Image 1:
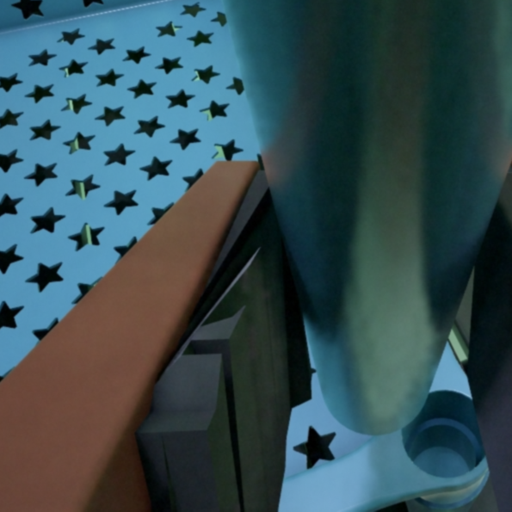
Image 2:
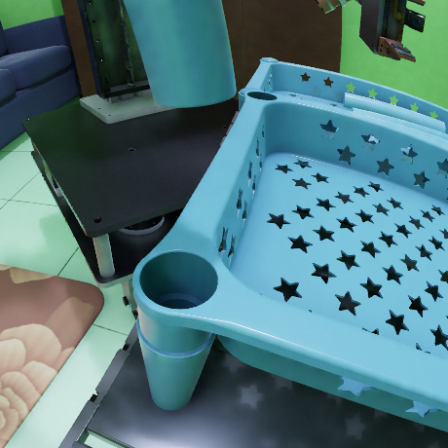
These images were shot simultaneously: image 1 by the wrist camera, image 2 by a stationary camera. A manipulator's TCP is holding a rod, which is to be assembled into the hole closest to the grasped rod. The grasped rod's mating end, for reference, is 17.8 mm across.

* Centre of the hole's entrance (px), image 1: [445, 431]
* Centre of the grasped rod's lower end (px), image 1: [375, 382]
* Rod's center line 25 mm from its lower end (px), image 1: [378, 323]
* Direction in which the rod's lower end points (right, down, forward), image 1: [-0.07, 0.51, 0.86]
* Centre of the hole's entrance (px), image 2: [179, 277]
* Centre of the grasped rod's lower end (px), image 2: [195, 98]
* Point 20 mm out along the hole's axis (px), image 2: [179, 209]
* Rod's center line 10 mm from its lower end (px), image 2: [186, 53]
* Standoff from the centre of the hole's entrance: 39.1 mm
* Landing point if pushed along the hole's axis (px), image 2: [196, 240]
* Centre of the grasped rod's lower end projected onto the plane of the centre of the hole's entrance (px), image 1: [383, 457]
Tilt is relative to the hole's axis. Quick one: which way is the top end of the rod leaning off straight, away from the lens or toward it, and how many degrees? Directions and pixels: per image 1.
Toward the lens, 6°
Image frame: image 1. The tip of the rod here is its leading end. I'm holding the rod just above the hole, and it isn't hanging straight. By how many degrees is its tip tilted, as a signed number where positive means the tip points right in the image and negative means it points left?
-4°
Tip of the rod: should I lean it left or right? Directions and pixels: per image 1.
Right.
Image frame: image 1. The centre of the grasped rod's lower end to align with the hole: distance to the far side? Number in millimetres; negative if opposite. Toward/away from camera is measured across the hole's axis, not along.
5.9
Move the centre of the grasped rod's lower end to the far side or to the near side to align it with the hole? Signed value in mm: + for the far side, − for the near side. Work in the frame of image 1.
5.9
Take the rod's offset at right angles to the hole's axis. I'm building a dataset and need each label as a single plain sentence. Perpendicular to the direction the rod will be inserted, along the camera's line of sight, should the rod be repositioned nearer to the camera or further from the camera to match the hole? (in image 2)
It should be repositioned nearer to the camera.
